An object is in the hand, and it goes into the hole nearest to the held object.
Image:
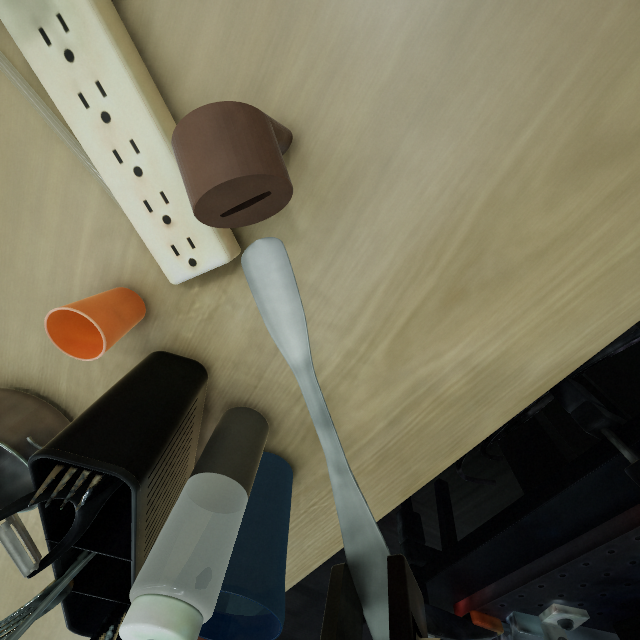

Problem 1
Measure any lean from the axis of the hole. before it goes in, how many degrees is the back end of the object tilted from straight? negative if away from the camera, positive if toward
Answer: +2.1°
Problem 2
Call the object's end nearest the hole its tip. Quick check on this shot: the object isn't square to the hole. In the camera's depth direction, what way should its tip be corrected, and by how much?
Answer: Toward the camera, 2.1°
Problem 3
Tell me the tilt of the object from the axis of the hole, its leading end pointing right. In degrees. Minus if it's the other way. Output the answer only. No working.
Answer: -0.9
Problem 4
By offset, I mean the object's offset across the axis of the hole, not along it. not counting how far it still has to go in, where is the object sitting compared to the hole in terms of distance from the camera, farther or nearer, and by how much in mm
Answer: farther, 4 mm
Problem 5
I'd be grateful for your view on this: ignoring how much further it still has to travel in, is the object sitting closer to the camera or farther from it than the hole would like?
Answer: farther
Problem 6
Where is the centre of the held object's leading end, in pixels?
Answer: (257, 240)
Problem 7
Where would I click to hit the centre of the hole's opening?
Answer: (245, 204)
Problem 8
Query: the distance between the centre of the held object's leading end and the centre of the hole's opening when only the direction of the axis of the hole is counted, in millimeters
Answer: 15 mm
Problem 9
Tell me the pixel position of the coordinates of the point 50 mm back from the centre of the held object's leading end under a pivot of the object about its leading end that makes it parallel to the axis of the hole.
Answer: (292, 344)
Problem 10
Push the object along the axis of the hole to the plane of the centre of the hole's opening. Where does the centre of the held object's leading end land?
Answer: (247, 208)
